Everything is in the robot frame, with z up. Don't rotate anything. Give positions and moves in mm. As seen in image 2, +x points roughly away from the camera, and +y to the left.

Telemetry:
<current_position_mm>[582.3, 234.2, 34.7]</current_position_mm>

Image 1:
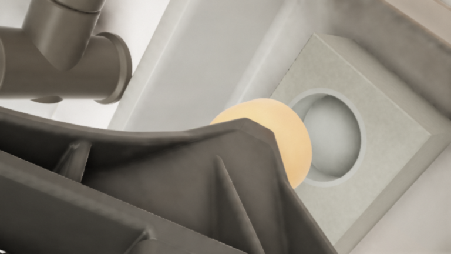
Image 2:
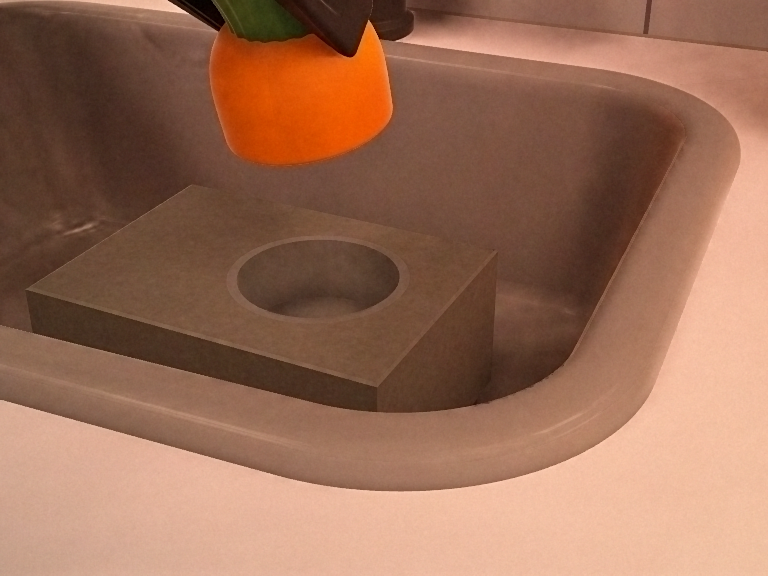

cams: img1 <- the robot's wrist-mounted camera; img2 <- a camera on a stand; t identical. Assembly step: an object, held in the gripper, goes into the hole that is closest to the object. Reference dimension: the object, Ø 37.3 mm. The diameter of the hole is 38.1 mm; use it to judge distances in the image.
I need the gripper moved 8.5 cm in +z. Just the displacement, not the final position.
[0.0, 0.0, 85.0]
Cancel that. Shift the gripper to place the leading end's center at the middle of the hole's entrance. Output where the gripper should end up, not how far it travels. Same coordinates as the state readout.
[581.9, 233.3, -3.0]
